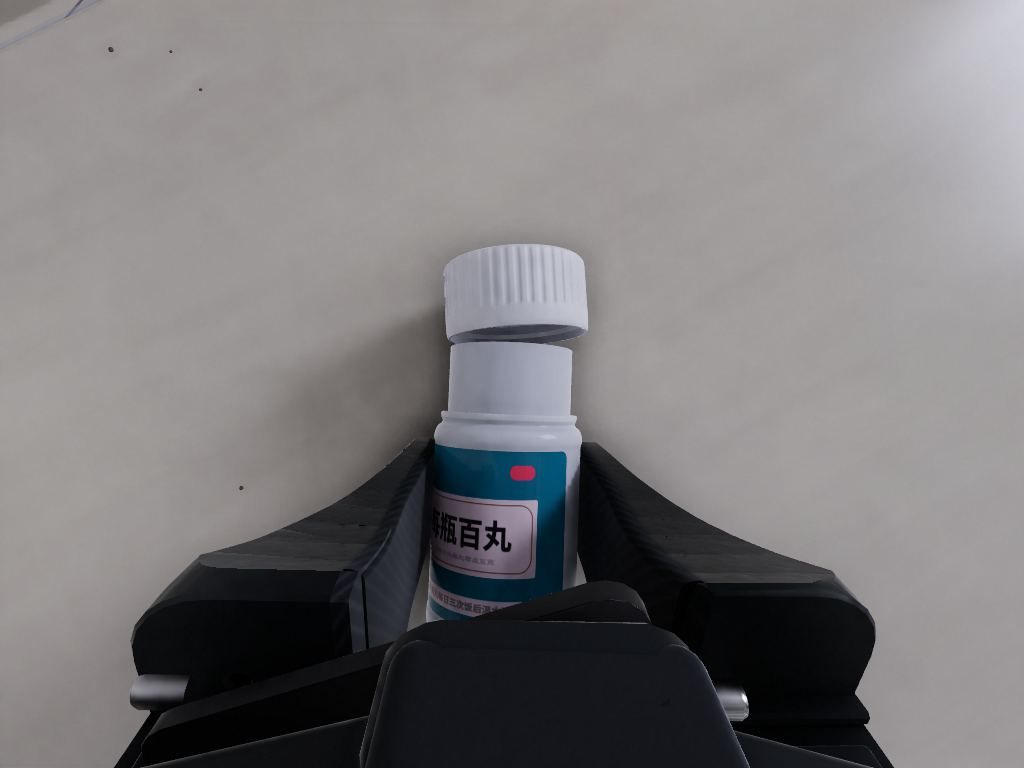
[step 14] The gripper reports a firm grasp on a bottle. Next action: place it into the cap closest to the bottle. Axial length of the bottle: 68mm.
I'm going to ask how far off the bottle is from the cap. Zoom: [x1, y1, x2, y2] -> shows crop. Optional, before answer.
[290, 260, 680, 650]
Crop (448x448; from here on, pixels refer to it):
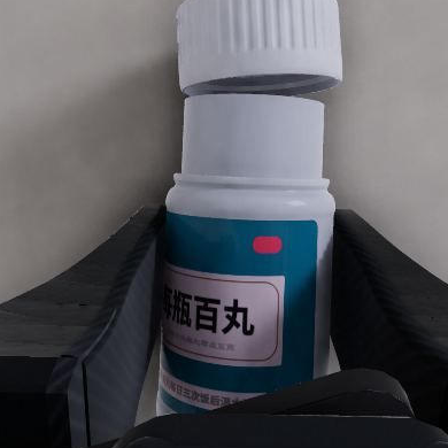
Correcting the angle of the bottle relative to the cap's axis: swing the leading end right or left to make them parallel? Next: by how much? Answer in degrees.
left, 5 degrees
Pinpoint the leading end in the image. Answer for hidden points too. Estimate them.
(254, 103)
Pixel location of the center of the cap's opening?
(261, 88)
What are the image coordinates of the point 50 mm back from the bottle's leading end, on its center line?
(245, 334)
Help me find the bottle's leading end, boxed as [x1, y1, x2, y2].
[184, 93, 324, 111]
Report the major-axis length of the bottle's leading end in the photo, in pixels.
139 px
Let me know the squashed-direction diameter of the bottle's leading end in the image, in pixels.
17 px
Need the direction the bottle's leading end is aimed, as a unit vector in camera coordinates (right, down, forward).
[0.04, -1.00, 0.04]
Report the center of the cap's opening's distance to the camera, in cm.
11.8 cm
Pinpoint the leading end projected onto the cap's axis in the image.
(262, 102)
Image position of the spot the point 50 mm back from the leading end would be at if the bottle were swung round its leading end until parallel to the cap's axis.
(267, 334)
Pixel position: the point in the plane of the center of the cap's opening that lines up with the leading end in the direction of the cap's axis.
(253, 88)
